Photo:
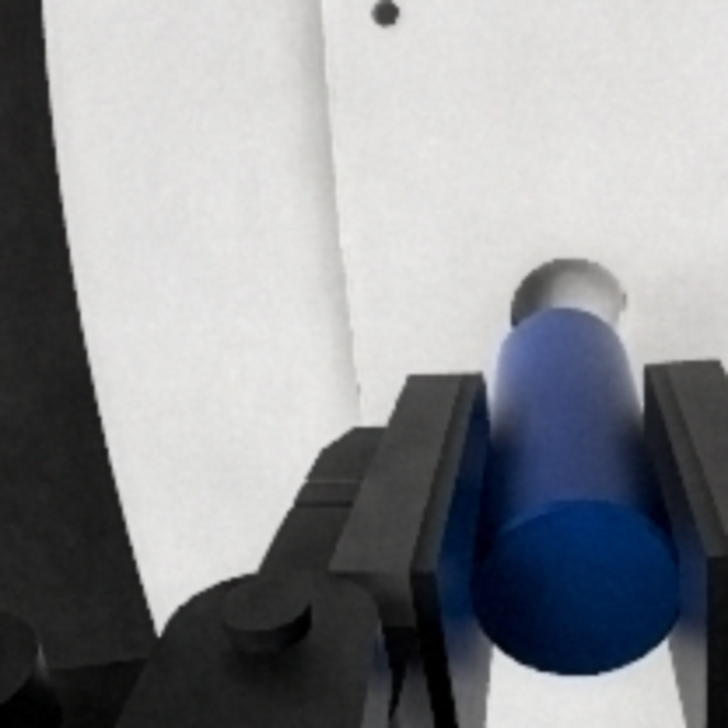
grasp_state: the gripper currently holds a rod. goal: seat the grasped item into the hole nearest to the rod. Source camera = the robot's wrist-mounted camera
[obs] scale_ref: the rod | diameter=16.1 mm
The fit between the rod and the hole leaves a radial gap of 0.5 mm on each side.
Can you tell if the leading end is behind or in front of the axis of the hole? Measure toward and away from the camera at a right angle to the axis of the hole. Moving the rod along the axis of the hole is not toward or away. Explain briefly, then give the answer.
Leading end at [562, 370], hole at [570, 315]
Gap along the axis ≈ 26.7 mm
Pushed straight in, it lands at [554, 305]
Its miss has a component of 12.7 px toward the viewer
Scale that way ≈ 6.5 px/mm
Offset = 12.7 / 6.5 = 2.0 mm
Answer: In front

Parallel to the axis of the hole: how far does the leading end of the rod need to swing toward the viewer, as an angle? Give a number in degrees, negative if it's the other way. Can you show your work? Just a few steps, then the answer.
If it were straight, the rod would be seen about 21° from end-on
It's seen about 20° from end-on
Its back end leans 21 - 20 = 1° toward the viewer, so its leading end points away from the viewer
Answer: 1

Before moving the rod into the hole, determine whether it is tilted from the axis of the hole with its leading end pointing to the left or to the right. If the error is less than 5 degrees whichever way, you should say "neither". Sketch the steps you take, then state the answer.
Leading end at [562, 370]
30 mm back along its center line: [570, 482]
If it were straight, that would be at [577, 487]
The difference has a component of 6.7 px to the left
At about 10.9 px/mm, that's 6.7 / 10.9 = 0.6 mm
Its back end leans asin(0.6 / 30) = 1° that way, so its leading end points to the right
Answer: neither

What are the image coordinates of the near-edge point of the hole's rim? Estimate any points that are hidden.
[562, 259]

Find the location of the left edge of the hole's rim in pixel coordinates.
[511, 323]
